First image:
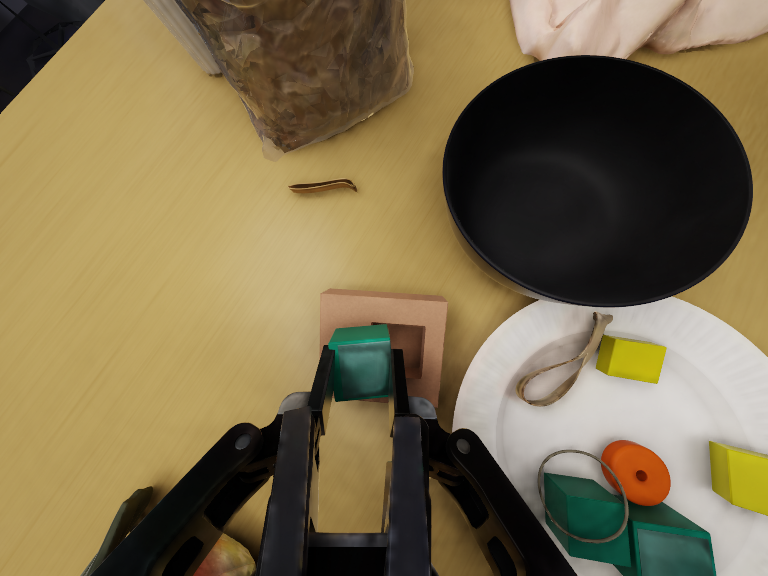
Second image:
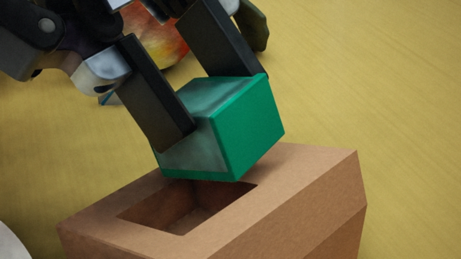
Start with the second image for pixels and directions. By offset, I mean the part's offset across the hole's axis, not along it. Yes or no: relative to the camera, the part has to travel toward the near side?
Yes
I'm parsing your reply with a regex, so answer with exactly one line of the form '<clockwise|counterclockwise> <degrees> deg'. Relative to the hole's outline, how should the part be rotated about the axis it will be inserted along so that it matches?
clockwise 7 deg
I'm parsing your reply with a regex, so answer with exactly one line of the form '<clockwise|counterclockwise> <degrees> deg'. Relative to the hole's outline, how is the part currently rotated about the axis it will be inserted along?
counterclockwise 7 deg
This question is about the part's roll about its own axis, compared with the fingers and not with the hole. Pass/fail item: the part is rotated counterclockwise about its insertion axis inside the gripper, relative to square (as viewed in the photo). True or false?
True
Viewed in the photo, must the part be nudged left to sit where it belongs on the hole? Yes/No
Yes
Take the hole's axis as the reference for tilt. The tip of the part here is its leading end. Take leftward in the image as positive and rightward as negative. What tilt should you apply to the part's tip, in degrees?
5°
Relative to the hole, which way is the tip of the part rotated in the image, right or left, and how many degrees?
Right, 5 degrees
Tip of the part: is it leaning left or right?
Right.
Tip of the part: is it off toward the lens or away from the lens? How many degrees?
Away from the lens, 4°
